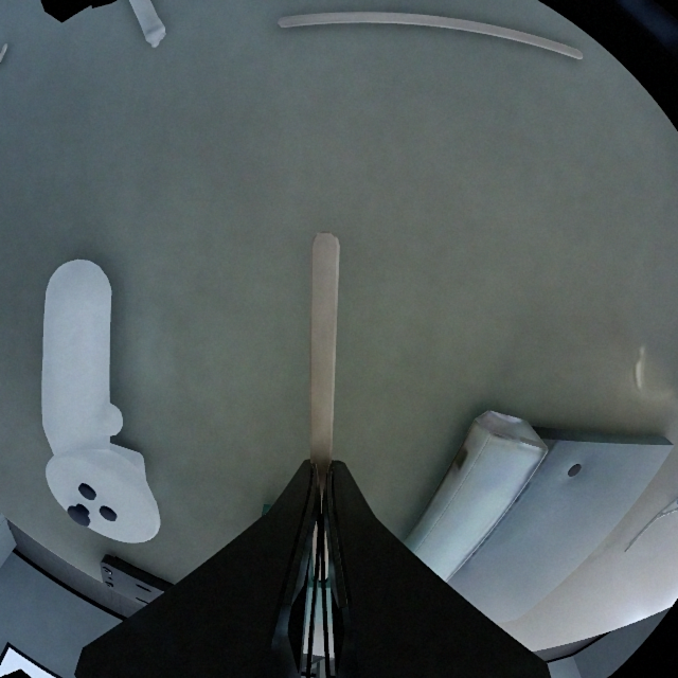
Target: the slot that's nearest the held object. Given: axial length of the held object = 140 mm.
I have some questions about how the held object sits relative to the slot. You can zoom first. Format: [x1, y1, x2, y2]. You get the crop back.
[270, 510, 380, 620]
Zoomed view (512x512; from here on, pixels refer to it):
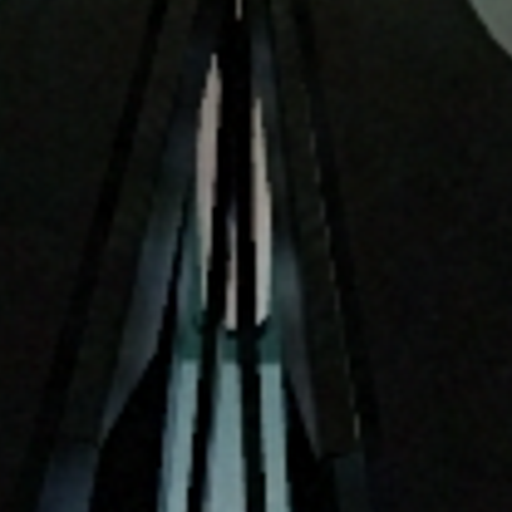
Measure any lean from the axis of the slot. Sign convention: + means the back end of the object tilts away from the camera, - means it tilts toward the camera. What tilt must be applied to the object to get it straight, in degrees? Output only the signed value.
+4
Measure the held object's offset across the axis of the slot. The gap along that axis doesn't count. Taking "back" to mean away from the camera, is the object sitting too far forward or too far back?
too far forward
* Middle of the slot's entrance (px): (232, 322)
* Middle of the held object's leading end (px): (235, 323)
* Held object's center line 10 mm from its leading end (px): (235, 280)
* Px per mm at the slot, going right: 9.9
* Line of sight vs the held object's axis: 25°
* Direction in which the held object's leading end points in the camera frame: [-0.04, 0.91, 0.41]
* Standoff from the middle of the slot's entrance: 9 mm
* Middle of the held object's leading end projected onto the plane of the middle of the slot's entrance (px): (234, 364)
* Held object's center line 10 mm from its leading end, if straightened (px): (235, 273)
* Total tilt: 4°
